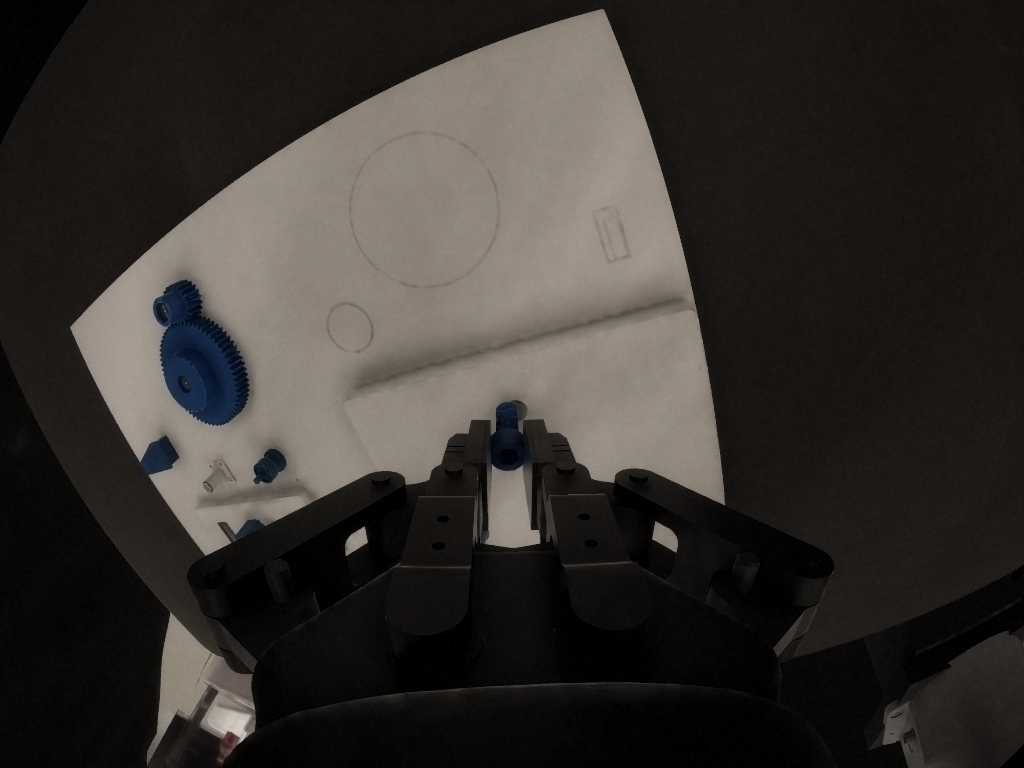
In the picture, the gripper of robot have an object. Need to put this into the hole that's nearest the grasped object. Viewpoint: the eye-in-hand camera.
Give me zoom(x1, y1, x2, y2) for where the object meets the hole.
zoom(440, 370, 540, 470)
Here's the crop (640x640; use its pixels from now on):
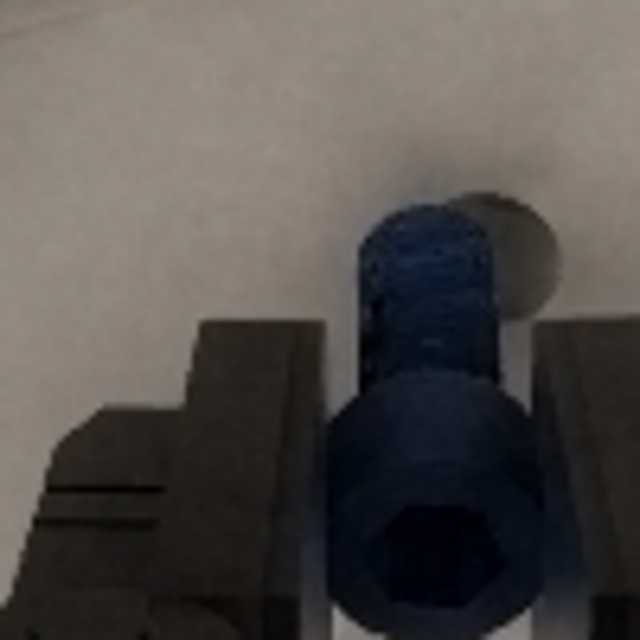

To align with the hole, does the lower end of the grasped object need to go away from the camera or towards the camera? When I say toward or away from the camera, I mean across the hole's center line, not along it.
Away

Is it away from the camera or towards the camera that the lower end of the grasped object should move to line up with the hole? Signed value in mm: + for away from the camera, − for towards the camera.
1.3

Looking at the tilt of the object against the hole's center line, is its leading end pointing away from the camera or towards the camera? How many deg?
0.4° towards

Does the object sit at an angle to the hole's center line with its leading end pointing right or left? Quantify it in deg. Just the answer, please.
11.1° left

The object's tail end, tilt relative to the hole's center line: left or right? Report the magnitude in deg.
11.1° right

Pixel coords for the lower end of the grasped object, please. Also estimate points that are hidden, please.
[425, 257]

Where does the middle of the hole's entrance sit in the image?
[487, 259]

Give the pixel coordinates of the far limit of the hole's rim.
[468, 319]

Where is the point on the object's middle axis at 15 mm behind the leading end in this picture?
[429, 404]

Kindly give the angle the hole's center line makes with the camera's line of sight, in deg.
31.0

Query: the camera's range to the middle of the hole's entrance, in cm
18.3 cm

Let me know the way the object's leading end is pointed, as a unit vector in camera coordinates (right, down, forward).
[-0.02, -0.50, 0.87]

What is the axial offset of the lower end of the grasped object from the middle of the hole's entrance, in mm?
4.2

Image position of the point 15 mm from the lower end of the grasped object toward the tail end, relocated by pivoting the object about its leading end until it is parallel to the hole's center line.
[379, 389]

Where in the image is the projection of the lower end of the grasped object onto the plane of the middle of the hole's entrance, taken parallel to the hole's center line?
[436, 223]
